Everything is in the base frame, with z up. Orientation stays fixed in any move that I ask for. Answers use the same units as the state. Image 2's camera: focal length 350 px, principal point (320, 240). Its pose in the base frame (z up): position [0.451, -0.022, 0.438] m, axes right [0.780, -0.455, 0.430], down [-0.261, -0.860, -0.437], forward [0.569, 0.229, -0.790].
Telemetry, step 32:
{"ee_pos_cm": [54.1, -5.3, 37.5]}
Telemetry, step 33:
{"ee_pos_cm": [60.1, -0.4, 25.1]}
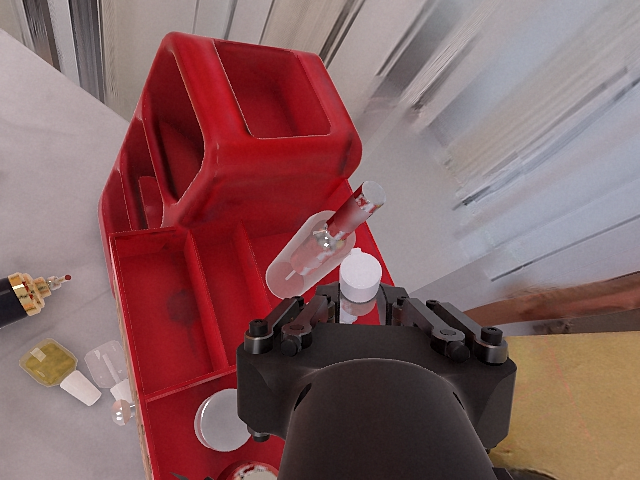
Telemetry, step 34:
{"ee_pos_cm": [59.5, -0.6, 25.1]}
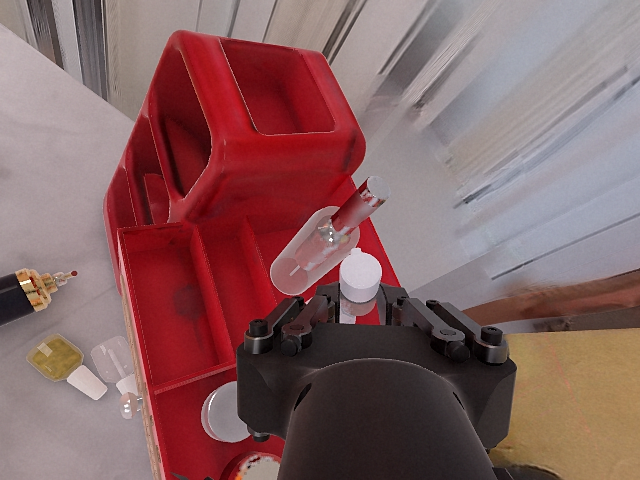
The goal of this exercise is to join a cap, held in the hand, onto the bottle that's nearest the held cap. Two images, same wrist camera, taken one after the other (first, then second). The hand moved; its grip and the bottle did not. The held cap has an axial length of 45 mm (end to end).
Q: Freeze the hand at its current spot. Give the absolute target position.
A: [59.5, -0.6, 25.1]

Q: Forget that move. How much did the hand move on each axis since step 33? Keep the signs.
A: [-0.6, -0.2, 0.0]
